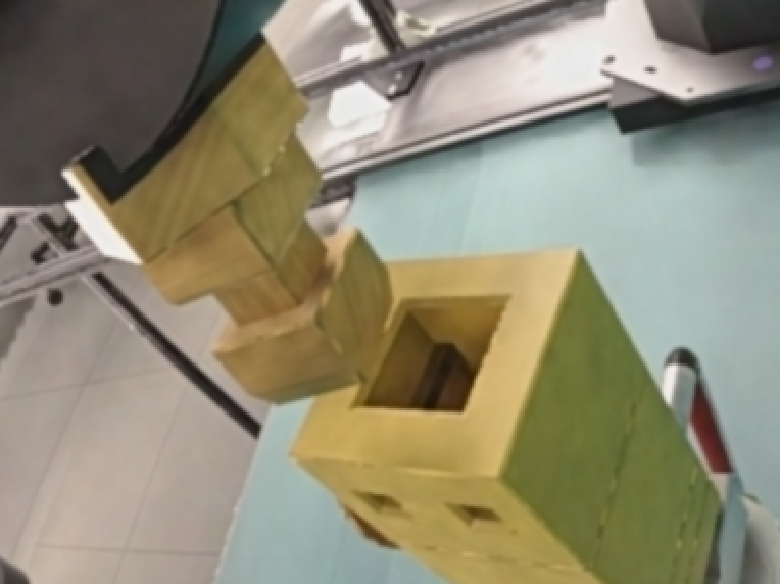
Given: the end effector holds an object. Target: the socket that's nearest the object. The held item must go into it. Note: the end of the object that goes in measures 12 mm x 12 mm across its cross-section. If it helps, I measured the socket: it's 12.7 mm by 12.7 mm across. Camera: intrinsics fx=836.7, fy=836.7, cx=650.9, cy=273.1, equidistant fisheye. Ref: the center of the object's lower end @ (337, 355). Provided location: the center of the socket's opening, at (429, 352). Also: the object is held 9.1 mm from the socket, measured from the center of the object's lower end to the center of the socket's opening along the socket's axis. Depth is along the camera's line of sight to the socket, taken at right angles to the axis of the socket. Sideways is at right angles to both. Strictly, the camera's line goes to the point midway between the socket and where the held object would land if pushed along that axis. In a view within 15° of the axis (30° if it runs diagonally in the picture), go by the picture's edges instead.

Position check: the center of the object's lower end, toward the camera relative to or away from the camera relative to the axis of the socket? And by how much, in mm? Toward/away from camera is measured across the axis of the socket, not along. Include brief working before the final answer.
Bottom at (337, 355), socket at (429, 352)
Gap along the axis ≈ 9.1 mm
Pushed straight in, it lands at (390, 410)
Its miss has a component of 16.6 px toward the camera
Scale that way ≈ 6.73 px/mm
Offset = 16.6 / 6.73 = 2.5 mm
Answer: Toward, 2.5 mm
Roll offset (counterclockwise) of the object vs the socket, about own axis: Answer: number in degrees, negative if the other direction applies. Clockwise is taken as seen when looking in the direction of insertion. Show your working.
Across its bottom, its midline runs from (291, 368) to (386, 340)
Matched to the socket, that would run from (297, 356) to (380, 353)
So it's rolled about 15° counterclockwise
Answer: 15
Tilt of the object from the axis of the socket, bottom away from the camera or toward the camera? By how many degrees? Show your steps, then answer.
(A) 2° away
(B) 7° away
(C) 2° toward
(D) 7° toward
If it were straight, the object would be seen about 54° from end-on
It's seen about 61° from end-on
Its upper end leans 61 - 54 = 7° away from the camera, so its bottom points toward the camera
Answer: D
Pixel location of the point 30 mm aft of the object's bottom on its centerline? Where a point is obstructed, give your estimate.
(130, 76)
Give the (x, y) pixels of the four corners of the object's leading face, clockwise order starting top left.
(309, 327), (401, 298), (370, 388), (272, 413)
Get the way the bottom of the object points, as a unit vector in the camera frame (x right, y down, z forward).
[0.35, 0.72, 0.59]
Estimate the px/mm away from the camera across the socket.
6.6
